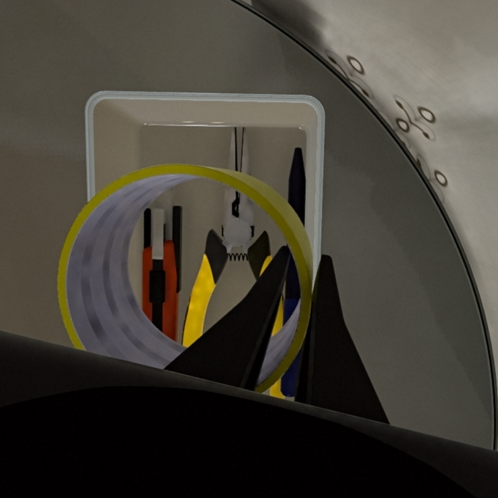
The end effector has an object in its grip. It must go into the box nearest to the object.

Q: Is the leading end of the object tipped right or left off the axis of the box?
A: right

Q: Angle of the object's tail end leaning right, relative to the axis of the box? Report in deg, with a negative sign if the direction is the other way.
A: -5

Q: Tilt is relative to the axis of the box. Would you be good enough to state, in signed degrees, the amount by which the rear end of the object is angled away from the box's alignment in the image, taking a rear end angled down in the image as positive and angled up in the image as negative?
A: +2°

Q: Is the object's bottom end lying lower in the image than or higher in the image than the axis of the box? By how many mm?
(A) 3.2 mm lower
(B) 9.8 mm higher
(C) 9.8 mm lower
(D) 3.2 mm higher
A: B

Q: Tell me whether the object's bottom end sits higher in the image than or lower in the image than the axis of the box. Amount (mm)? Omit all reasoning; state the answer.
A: higher, 9.8 mm
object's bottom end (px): [215, 267]
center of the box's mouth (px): [203, 285]
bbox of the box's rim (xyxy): [88, 95, 319, 458]
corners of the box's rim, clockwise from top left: [88, 95], [319, 100], [308, 458], [98, 453]
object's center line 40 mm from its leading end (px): [186, 291]
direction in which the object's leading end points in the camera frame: [0.09, -0.15, 0.98]
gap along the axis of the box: 10.2 mm
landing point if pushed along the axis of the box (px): [218, 264]
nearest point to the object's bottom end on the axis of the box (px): [199, 290]
